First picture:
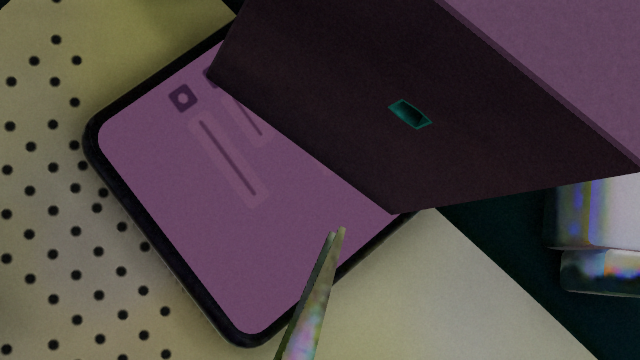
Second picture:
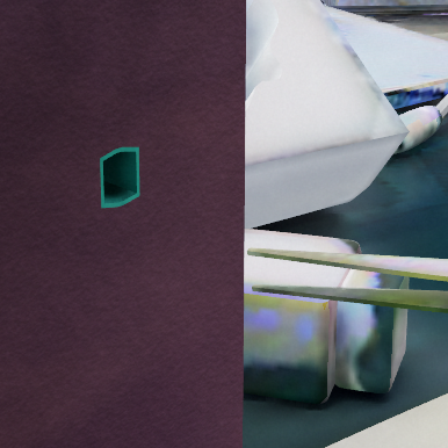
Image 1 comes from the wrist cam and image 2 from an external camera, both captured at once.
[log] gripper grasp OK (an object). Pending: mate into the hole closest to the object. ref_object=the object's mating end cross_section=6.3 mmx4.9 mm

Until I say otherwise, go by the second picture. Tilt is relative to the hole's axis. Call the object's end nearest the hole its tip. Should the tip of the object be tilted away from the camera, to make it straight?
Yes
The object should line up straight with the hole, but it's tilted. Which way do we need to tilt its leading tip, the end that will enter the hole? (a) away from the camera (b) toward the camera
a
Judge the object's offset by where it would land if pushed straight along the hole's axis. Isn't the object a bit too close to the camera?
No
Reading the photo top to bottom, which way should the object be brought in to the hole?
Toward the top
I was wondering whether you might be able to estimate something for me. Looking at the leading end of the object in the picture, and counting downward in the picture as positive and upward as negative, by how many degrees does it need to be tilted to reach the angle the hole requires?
-14.0°
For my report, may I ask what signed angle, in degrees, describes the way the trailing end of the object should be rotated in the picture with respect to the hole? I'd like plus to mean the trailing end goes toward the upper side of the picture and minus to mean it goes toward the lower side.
-14.0°
